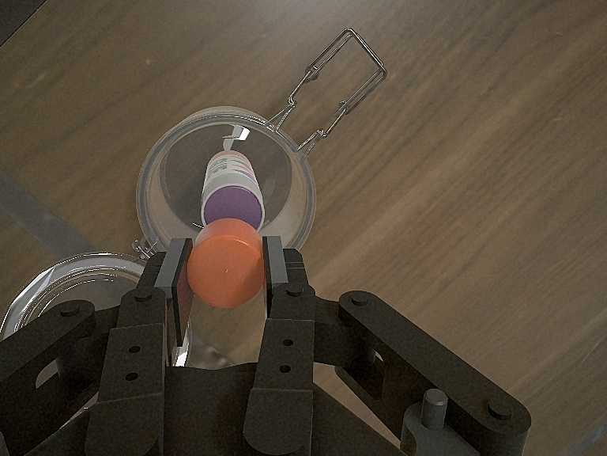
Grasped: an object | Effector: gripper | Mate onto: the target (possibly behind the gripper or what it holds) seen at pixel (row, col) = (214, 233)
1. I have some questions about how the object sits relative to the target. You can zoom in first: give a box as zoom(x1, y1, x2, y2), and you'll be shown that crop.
zoom(140, 150, 330, 340)
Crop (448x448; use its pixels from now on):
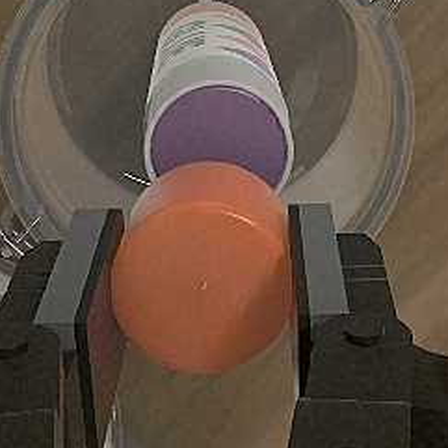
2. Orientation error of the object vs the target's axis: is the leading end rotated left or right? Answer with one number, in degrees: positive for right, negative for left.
+3
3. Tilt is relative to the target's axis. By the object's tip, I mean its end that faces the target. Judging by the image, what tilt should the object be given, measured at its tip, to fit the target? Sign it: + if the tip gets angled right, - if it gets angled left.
-3°
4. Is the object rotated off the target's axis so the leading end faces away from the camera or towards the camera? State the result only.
Away
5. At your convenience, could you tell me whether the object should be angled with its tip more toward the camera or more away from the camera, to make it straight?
Toward
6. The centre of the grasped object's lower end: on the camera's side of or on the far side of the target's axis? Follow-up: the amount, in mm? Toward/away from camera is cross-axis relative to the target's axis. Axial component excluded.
Far side, 13.3 mm
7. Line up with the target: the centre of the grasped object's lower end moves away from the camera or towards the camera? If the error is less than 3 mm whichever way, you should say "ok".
Towards
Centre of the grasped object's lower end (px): (209, 241)
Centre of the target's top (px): (219, 153)
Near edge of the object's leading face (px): (205, 161)
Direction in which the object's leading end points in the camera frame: [-0.10, -0.24, 0.96]
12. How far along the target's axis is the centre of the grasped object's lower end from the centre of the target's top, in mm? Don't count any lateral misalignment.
Hard to tell from nearly end-on: probably 0 to 15 mm. A look from the side would settle it.
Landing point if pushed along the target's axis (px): (209, 229)
